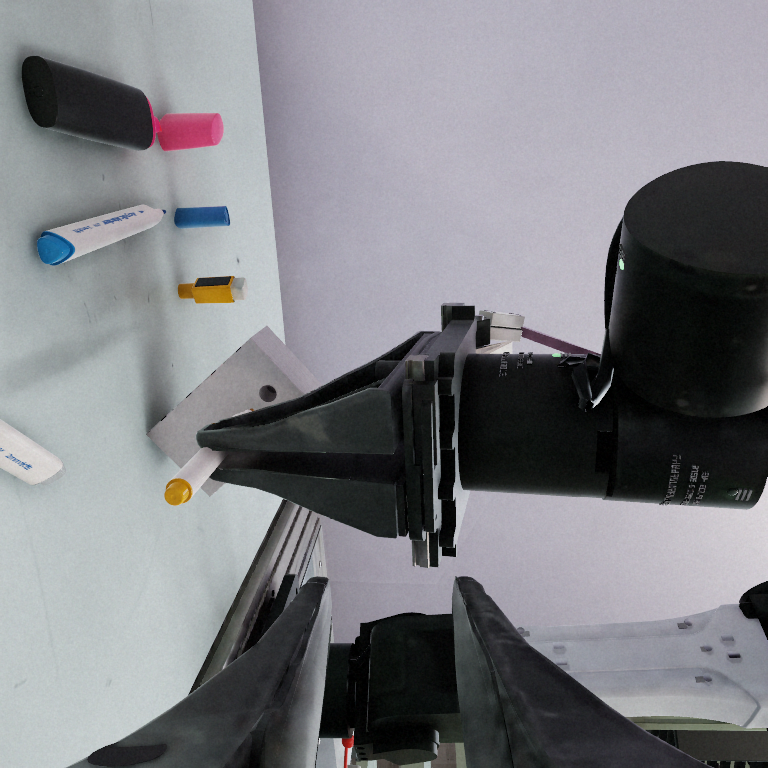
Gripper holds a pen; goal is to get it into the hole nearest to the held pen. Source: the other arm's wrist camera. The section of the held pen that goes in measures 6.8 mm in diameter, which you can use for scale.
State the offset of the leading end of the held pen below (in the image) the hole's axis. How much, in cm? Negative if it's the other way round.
0.21
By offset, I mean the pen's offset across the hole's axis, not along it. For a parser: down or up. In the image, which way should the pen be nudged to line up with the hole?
up
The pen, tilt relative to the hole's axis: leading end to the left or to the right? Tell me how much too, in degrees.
1° right
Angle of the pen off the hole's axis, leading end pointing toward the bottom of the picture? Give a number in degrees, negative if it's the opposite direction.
0
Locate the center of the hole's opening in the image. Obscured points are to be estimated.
[267, 393]
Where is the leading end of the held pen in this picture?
[252, 410]
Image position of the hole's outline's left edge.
[259, 393]
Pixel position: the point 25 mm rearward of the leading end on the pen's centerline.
[235, 429]
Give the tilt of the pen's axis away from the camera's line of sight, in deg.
26
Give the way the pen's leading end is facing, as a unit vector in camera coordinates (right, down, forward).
[0.08, -0.28, 0.96]
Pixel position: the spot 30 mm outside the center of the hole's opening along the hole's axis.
[251, 413]
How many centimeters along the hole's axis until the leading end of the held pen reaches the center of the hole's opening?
1.98 cm
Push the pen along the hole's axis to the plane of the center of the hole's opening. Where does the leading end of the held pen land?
[262, 397]
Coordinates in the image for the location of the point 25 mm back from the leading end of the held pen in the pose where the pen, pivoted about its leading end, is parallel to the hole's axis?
[236, 429]
